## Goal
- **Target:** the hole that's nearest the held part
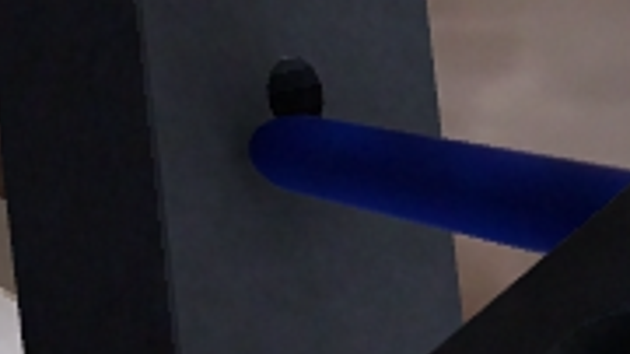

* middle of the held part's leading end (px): (272, 148)
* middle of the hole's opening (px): (296, 95)
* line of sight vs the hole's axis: 46 degrees
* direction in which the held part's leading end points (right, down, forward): [-0.54, -0.14, 0.83]
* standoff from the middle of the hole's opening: 3.2 mm
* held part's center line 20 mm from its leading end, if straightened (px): (421, 125)
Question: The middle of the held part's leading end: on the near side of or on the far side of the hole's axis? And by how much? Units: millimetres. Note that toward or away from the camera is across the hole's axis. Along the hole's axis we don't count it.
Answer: 8.2 mm to the near side
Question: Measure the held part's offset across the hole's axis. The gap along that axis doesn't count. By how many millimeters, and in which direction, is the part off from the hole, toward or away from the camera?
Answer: 8.2 mm toward the camera
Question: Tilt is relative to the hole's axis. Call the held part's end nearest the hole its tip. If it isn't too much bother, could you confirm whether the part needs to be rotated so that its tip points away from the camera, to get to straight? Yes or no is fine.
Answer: No
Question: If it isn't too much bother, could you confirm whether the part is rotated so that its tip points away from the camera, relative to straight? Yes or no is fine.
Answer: Yes
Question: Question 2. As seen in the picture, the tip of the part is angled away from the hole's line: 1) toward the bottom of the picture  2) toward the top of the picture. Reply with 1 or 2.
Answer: 2
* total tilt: 17 degrees
